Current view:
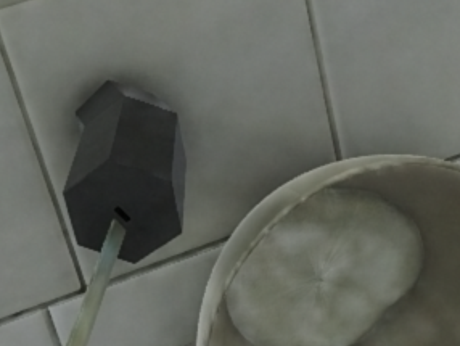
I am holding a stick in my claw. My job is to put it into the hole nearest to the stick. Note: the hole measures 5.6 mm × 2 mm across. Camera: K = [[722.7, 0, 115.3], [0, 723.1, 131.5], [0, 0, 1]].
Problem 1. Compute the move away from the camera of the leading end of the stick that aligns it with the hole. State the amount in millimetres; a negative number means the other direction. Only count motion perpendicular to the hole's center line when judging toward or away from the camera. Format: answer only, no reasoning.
-1.8
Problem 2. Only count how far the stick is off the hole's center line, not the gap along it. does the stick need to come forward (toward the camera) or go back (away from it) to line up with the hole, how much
forward, 1.8 mm
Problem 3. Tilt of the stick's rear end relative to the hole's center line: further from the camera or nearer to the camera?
further
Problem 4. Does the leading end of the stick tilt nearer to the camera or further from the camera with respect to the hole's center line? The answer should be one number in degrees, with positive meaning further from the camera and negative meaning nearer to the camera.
-2
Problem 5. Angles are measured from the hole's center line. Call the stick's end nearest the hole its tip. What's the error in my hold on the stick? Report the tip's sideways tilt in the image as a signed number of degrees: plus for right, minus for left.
5°
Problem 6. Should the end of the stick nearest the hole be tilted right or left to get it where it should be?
left
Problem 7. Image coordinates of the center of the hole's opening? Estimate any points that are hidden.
(122, 214)
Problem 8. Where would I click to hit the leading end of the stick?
(119, 225)
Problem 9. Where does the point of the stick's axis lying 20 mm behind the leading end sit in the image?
(102, 271)
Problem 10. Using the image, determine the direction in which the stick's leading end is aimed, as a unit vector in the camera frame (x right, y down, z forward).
[0.21, -0.48, 0.85]
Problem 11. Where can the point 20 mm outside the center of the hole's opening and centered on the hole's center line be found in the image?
(114, 257)
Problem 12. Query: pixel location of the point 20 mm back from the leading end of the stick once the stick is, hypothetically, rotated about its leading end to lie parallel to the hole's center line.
(110, 270)
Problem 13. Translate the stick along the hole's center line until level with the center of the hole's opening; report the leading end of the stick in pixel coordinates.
(120, 219)
